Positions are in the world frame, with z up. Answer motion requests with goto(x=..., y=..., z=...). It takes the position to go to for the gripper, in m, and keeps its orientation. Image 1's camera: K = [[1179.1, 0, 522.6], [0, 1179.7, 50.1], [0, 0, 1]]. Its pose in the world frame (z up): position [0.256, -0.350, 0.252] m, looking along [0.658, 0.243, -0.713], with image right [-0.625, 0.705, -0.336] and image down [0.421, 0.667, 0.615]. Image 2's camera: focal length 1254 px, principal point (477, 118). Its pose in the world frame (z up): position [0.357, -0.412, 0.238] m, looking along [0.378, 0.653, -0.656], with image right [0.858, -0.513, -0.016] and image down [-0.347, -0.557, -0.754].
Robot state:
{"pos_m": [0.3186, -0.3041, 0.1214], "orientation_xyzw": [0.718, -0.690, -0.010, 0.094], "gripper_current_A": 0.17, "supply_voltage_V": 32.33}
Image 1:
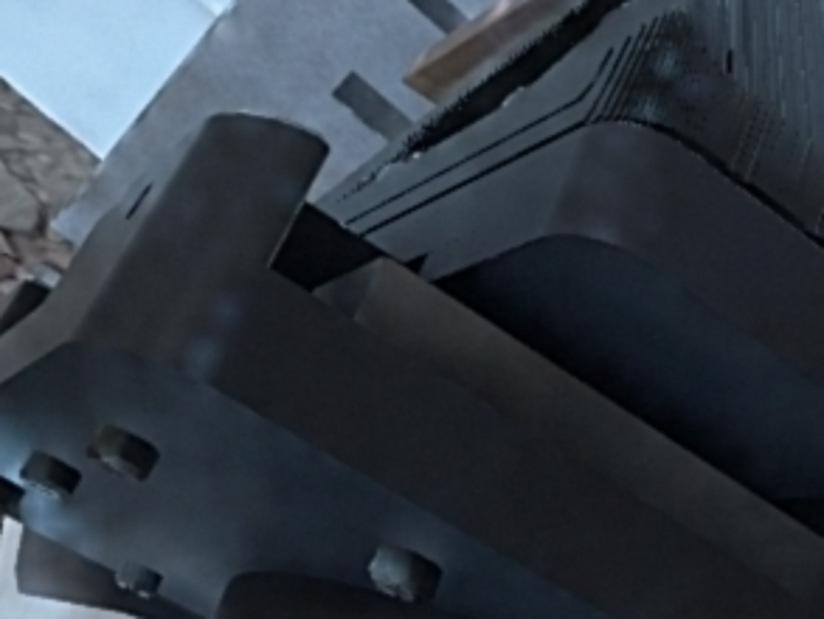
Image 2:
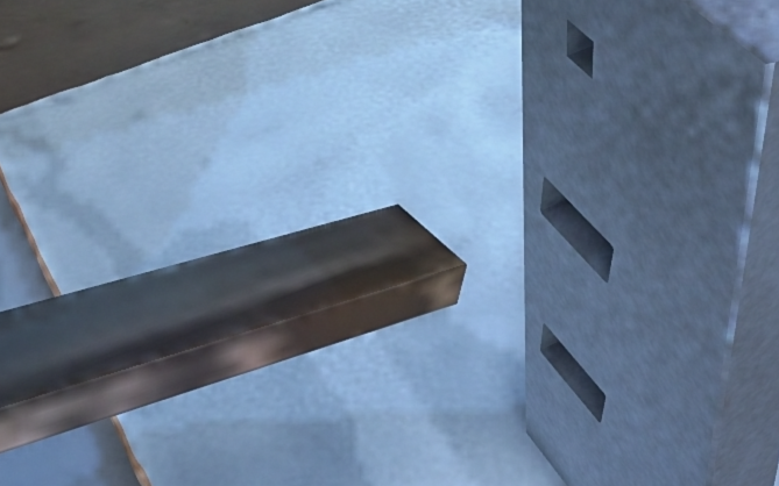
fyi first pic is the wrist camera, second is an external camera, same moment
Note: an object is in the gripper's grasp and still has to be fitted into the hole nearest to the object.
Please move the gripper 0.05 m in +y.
goto(x=0.3186, y=-0.2541, z=0.1214)
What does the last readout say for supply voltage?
32.33 V
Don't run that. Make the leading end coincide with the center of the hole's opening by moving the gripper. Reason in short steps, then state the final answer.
Now at [0.3186, -0.3041, 0.1214]
Move by [0.0228, -0.0041, -0.0041]
x: 0.3186 + 0.0228 = 0.3414
y: -0.3041 - 0.0041 = -0.3082
z: 0.1214 - 0.0041 = 0.1173
So: goto(x=0.3414, y=-0.3082, z=0.1173)
